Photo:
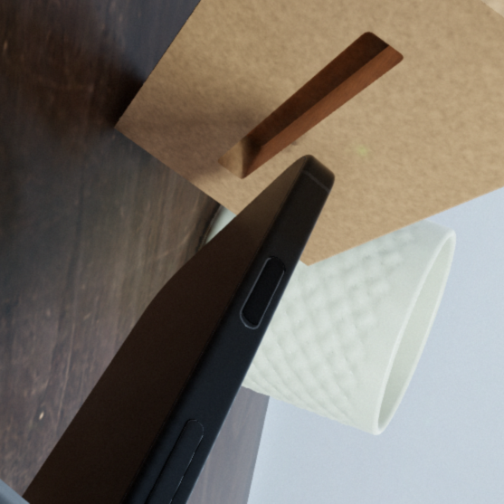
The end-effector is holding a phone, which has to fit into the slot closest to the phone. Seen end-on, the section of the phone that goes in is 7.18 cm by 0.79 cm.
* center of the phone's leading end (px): (240, 230)
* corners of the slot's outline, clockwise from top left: (215, 161), (367, 29), (406, 57), (242, 180)
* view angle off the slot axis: 54.4°
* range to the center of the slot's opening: 18.0 cm
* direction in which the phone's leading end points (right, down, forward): [0.47, -0.54, 0.70]
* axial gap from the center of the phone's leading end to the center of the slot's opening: 19.9 mm
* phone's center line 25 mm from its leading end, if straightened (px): (195, 309)
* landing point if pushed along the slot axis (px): (274, 173)
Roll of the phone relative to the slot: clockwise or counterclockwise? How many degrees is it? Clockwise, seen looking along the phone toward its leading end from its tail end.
0.2° counterclockwise
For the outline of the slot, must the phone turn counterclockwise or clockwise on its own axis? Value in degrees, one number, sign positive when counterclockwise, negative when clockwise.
-0.2
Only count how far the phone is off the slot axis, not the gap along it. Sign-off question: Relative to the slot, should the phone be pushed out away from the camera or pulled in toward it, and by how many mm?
In toward the camera, 25.0 mm
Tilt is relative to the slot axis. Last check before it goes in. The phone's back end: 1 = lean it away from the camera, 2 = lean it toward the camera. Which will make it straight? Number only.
1
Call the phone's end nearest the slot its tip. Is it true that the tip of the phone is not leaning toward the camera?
Yes
